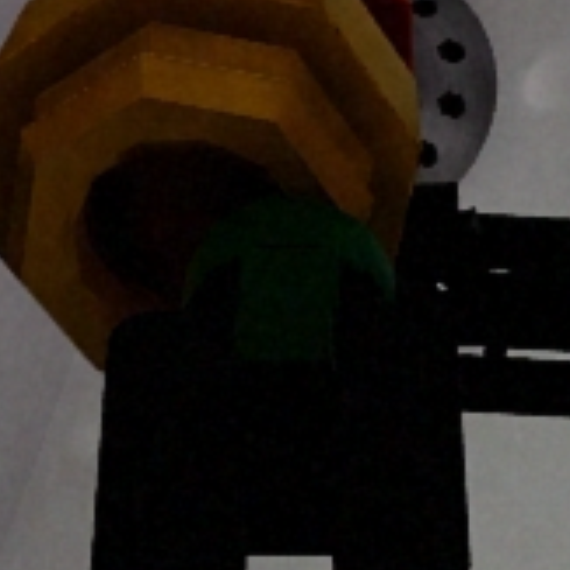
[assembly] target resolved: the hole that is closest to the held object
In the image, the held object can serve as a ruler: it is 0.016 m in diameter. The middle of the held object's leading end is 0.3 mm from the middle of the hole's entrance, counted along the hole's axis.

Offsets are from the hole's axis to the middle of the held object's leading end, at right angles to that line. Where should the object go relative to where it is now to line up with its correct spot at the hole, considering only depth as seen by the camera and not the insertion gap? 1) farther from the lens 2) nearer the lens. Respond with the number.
2
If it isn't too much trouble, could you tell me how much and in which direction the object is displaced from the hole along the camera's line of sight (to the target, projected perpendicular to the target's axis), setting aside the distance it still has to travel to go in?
1.0 mm away from the camera
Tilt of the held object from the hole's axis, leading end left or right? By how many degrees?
left, 0.9°
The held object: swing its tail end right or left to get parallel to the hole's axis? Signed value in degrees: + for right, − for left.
-0.9
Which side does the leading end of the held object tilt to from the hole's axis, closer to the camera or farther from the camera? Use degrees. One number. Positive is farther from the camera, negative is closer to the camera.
0.5
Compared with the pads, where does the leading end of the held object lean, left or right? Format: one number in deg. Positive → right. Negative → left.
0.3
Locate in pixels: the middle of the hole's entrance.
[184, 251]
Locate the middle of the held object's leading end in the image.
[291, 278]
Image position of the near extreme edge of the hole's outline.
[196, 146]
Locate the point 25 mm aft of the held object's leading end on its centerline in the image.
[286, 444]
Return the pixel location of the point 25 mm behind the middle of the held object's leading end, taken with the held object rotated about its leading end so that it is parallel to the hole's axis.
[279, 447]
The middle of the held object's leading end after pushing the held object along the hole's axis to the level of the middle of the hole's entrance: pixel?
[291, 276]
